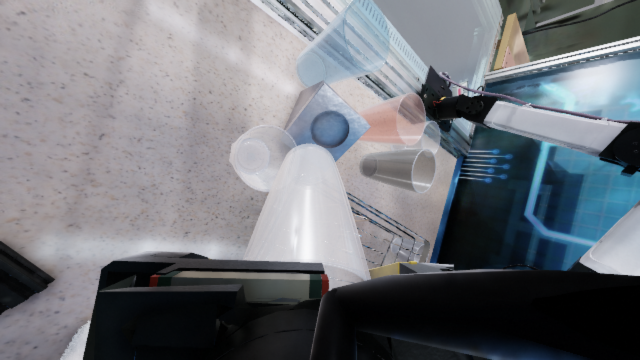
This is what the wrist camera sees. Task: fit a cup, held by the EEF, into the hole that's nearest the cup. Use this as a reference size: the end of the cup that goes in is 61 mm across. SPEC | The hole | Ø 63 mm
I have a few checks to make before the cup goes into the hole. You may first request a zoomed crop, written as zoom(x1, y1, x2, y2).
zoom(220, 70, 460, 310)
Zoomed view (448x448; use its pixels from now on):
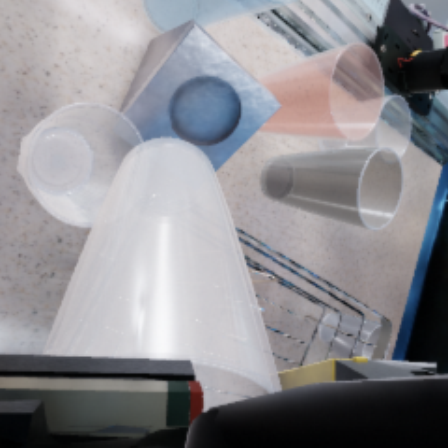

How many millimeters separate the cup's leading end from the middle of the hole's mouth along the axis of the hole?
Can't tell exactly from this far: about 94 to 127 mm. A closer look would settle it.

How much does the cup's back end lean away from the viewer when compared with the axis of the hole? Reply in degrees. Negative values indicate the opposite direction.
4
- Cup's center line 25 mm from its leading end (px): (166,203)
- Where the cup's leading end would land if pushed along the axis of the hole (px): (169,114)
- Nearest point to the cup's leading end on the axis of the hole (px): (215,177)
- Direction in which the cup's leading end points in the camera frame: [-0.02, -0.62, 0.78]
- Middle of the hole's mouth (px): (204,112)
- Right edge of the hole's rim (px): (241,110)
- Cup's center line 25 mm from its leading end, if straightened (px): (166,201)
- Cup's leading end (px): (167,178)
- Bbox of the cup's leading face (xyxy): [119, 136, 214, 214]
